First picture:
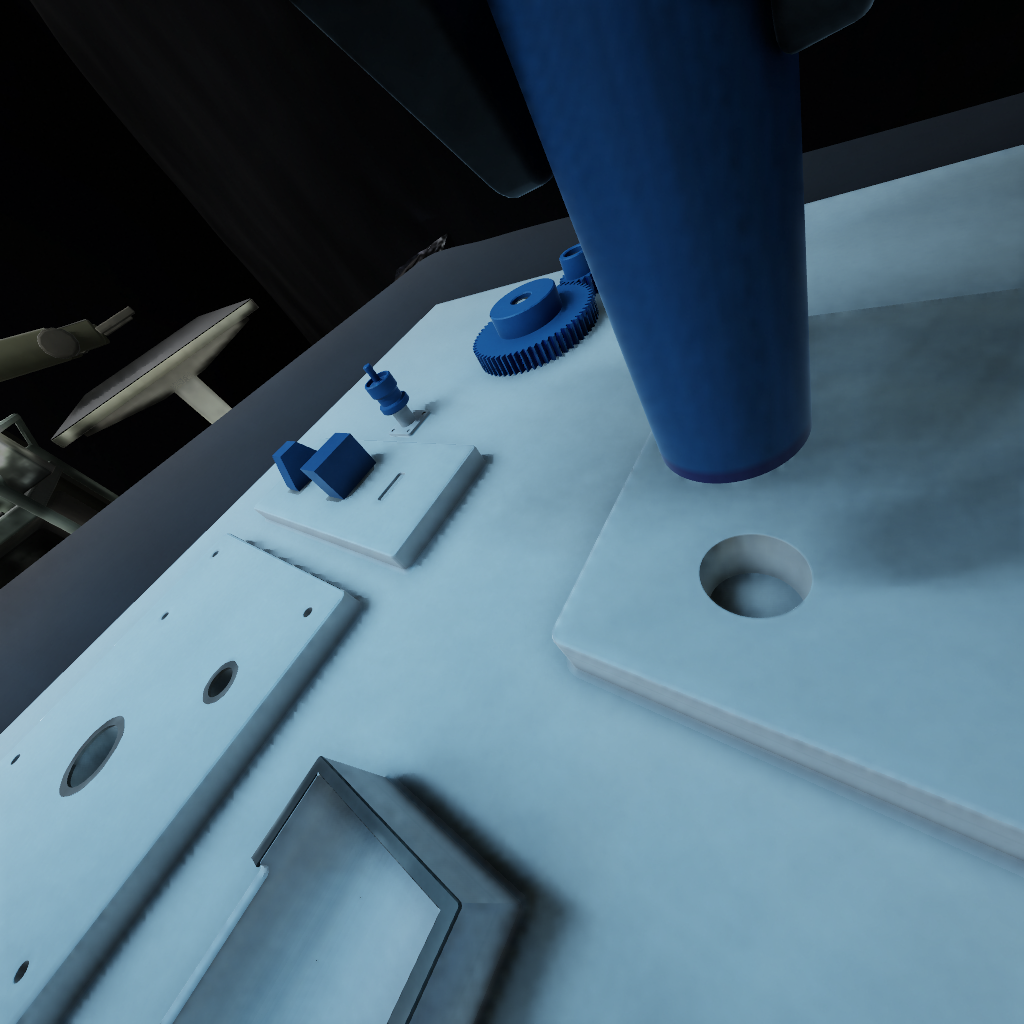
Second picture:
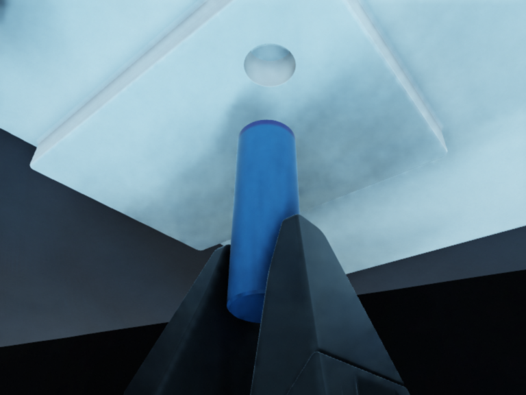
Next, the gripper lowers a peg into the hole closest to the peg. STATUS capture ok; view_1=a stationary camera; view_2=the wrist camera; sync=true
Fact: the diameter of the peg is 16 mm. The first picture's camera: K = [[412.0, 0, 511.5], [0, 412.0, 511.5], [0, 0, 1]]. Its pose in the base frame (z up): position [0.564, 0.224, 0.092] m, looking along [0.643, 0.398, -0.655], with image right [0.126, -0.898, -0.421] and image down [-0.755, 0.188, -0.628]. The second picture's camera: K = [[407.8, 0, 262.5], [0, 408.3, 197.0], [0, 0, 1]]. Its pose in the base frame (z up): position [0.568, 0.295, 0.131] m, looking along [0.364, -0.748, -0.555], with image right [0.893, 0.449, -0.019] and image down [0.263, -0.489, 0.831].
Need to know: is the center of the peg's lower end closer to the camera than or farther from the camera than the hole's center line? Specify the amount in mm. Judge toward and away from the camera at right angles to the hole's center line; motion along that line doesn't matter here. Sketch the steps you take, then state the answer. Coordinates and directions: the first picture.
The first picture: leading end at (729, 434), hole at (752, 572)
The second picture: leading end at (266, 140), hole at (269, 66)
Let g be the gap along the axis, d the offset away from the first picture's camera, and s the offset to the right in the first picture
s ≈ -1.3 mm
In the first picture it looks 16.4 mm out along the axis: 0.53 g + 0.85 d + 0.01 s = 16.4
In the second picture it looks -0.6 mm across the axis (right is positive): 0.82 d - 0.58 s = -0.6
Solving: g = 33.6 mm, d = -1.7 mm
=> closer, 1.7 mm

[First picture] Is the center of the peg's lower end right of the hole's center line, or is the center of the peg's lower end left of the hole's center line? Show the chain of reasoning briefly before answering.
Leading end at (729, 434), hole at (752, 572)
Gap along the axis ≈ 34.0 mm
Pushed straight in, it lands at (744, 580)
Its miss has a component of 8.5 px left
Scale that way ≈ 6.58 px/mm
Offset = 8.5 / 6.58 = 1.3 mm
=> left

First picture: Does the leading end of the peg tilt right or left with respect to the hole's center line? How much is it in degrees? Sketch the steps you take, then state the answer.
Leading end at (729, 434)
30 mm back along its center line: (667, 145)
If it were straight, that would be at (698, 124)
The difference has a component of 35.1 px left
At about 16.27 px/mm, that's 35.1 / 16.27 = 2.2 mm
Its back end leans asin(2.2 / 30) = 4° that way, so its leading end points right
=> right, 4°

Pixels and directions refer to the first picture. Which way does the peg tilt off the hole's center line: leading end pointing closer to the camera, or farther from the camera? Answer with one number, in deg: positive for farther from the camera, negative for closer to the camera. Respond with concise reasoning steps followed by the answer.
Leading end at (729, 434)
30 mm back along its center line: (667, 145)
If it were straight, that would be at (698, 124)
The difference has a component of 3.7 px closer to the camera
At about 3.37 px/mm, that's 3.7 / 3.37 = 1.1 mm
Its back end leans asin(1.1 / 30) = 2° that way, so its leading end points farther from the camera
=> +2
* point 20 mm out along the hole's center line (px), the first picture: (746, 498)
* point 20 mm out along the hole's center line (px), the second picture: (269, 110)
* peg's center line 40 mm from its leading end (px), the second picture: (266, 269)
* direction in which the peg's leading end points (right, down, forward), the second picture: [0.01, -0.78, 0.62]
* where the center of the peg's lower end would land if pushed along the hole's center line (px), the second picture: (267, 61)

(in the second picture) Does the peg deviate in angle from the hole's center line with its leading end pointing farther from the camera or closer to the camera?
farther

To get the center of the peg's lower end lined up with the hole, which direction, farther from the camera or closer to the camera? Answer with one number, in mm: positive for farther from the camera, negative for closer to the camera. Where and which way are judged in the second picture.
+2.0

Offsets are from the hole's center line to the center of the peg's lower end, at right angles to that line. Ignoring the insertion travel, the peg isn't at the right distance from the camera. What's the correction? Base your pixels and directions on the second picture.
Move it farther from the camera.
